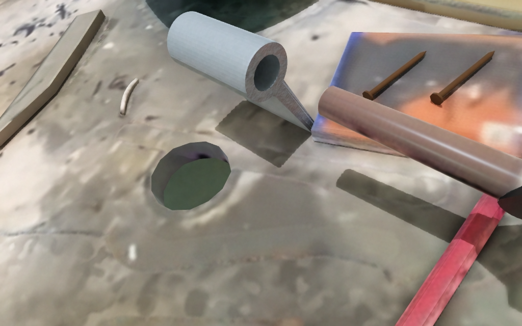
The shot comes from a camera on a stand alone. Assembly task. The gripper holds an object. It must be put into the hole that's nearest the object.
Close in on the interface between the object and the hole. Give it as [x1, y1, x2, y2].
[200, 0, 470, 270]
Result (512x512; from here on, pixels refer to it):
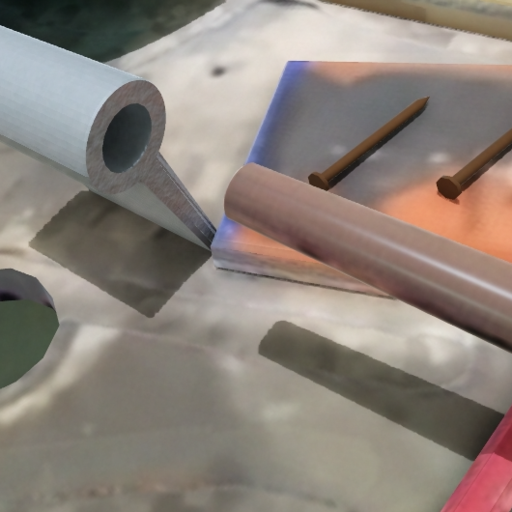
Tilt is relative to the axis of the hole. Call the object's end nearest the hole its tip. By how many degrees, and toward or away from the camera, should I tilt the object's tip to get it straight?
6 degrees, away from the camera.
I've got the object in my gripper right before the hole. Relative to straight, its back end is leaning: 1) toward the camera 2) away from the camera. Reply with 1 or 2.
2
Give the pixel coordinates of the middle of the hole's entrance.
(127, 139)
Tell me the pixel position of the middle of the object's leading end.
(236, 188)
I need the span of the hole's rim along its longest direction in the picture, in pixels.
73
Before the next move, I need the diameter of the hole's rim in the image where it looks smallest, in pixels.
44
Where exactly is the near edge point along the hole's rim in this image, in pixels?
(106, 129)
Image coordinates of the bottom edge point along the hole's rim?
(113, 172)
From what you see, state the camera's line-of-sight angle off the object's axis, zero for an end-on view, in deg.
68
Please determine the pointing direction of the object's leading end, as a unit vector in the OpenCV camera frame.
[-0.78, -0.44, 0.45]
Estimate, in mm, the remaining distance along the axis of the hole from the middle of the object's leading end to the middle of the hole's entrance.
25 mm
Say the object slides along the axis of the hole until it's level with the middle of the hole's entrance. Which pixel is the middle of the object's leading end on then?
(126, 140)
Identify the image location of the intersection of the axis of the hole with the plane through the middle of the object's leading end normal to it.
(237, 186)
